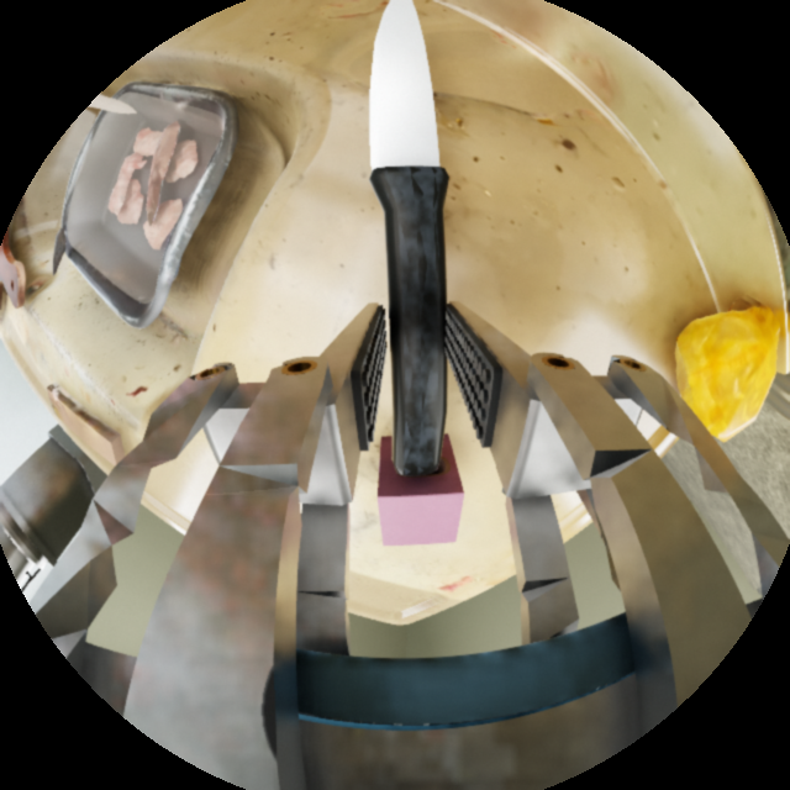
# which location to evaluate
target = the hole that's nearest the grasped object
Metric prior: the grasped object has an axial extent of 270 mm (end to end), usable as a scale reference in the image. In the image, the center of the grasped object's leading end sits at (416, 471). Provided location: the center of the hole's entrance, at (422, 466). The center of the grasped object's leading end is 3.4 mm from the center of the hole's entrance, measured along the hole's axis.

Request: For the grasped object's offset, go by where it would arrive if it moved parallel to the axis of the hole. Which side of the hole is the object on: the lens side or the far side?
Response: the lens side

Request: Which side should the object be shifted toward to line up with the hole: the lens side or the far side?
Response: the far side

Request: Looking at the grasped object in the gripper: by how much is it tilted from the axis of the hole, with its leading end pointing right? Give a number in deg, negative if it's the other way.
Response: -0.3

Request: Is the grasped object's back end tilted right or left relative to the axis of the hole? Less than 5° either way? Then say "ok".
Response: ok

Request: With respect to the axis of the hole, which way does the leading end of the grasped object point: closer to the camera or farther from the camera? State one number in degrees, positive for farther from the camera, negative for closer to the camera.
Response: 1.6

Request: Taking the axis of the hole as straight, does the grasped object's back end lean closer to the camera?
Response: yes
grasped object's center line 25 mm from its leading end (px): (416, 435)
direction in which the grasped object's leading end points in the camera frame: [0.04, 0.88, 0.47]
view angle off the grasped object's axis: 46.5°
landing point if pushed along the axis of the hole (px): (416, 475)
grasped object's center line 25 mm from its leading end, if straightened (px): (416, 434)
